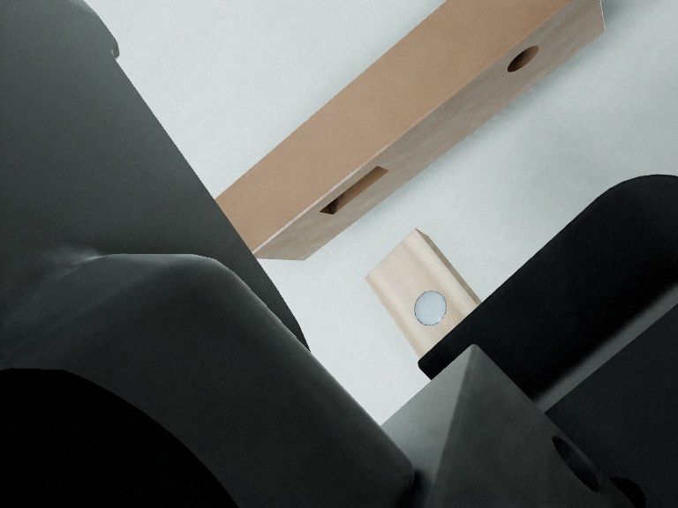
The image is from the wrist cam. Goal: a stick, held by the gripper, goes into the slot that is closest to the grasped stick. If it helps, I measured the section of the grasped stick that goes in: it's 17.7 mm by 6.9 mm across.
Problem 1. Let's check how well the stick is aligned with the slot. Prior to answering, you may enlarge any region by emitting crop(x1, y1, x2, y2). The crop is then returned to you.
crop(180, 110, 440, 370)
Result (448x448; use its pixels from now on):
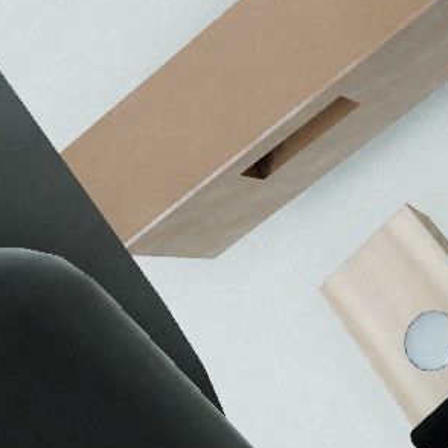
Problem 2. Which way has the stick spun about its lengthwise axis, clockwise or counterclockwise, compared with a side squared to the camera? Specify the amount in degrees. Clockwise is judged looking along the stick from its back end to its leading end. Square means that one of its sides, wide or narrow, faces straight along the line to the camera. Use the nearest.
counterclockwise, 14°
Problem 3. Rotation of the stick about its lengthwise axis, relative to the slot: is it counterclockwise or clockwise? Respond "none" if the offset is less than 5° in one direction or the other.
none
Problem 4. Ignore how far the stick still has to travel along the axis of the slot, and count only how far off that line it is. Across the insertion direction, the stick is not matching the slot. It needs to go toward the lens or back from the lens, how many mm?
Back from the lens, 2.0 mm.
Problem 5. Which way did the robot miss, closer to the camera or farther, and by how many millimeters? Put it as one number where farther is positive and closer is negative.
-2.0 mm
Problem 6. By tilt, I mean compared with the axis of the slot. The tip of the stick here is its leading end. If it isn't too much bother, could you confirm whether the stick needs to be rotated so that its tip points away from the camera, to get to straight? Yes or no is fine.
No
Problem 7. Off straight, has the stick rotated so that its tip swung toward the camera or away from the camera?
Away from the camera
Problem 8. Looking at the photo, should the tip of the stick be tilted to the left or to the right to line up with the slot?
To the right.
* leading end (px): (372, 252)
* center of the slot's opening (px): (300, 139)
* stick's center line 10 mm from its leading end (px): (410, 302)
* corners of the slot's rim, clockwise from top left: (239, 175), (340, 95), (361, 104), (263, 179)
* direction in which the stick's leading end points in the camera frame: [-0.47, -0.68, 0.56]
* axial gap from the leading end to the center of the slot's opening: 2.05 cm
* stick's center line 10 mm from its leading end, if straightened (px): (410, 312)
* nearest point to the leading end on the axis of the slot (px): (374, 254)
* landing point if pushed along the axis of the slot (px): (297, 135)
